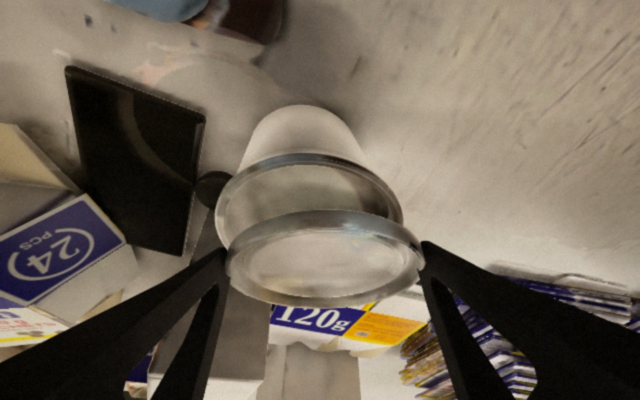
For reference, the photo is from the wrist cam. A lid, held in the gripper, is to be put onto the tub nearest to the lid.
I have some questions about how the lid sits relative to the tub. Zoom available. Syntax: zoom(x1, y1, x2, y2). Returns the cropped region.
zoom(170, 40, 530, 400)
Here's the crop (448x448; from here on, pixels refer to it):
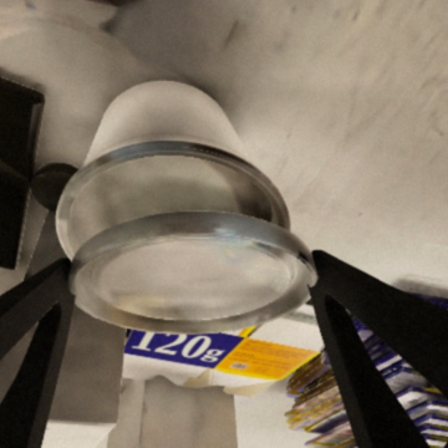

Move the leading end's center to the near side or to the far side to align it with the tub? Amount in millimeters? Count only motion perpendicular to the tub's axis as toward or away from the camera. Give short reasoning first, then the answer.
Leading end at (192, 277), tub at (173, 243)
Gap along the axis ≈ 15.6 mm
Pushed straight on, it lands at (192, 245)
Its miss has a component of 1.2 px to the far side
Scale that way ≈ 1.65 px/mm
Offset = 1.2 / 1.65 = 0.7 mm
Answer: near side, 0.7 mm

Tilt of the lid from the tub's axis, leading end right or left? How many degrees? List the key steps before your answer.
Leading end at (192, 277)
10 mm back along its center line: (192, 304)
If it were straight, that would be at (192, 302)
The difference has a component of 1.0 px right
At about 2.89 px/mm, that's 1.0 / 2.89 = 0.3 mm
Its rear end leans asin(0.3 / 10) = 2° that way, so its leading end points left
Answer: left, 2 degrees

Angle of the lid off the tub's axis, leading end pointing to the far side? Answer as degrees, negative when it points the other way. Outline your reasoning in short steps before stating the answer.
If it were straight, the lid would be seen about 55° from end-on
It's seen about 65° from end-on
Its rear end leans 65 - 55 = 10° to the far side, so its leading end points to the near side
Answer: -10

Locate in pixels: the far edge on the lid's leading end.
(188, 317)

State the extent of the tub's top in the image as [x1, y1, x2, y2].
[54, 145, 289, 305]

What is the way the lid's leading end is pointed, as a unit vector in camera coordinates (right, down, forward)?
[-0.02, -0.79, 0.62]

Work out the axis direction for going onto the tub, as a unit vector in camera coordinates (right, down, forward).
[0.01, -0.66, 0.75]
